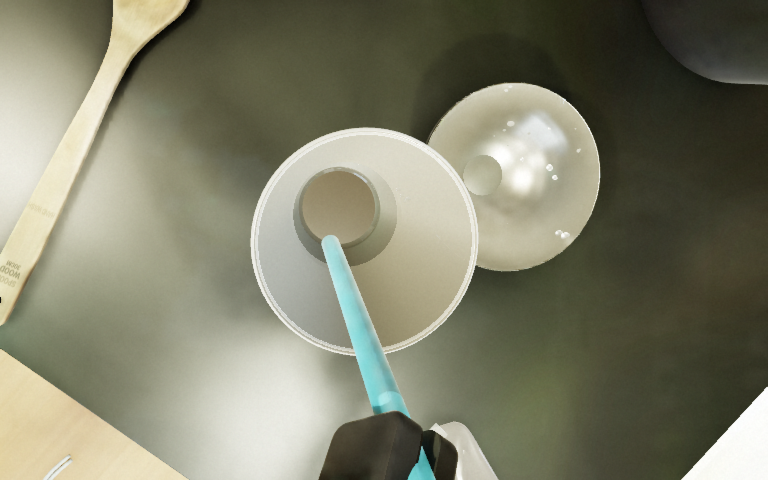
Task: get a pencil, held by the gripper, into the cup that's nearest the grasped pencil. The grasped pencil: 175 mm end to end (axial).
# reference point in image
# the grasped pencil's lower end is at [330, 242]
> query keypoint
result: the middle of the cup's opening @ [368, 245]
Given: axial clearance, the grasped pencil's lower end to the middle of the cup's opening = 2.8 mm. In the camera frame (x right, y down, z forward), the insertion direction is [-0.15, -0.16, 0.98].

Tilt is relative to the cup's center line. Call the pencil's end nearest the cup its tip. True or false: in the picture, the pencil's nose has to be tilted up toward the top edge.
False
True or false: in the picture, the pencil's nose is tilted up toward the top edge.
True
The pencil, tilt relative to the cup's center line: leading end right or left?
left
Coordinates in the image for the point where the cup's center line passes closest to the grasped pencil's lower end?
[369, 246]
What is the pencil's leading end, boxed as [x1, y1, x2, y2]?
[321, 234, 338, 250]
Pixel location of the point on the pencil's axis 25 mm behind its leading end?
[337, 264]
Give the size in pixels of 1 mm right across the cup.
2.3
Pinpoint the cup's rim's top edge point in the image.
[367, 133]
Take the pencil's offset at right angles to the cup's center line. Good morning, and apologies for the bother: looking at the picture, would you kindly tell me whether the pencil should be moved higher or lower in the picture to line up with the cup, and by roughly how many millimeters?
Lower, by 2 mm
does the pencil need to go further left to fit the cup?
no
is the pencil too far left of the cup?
yes
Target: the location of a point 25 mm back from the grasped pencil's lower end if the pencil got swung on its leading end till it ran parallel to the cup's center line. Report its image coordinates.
[333, 253]
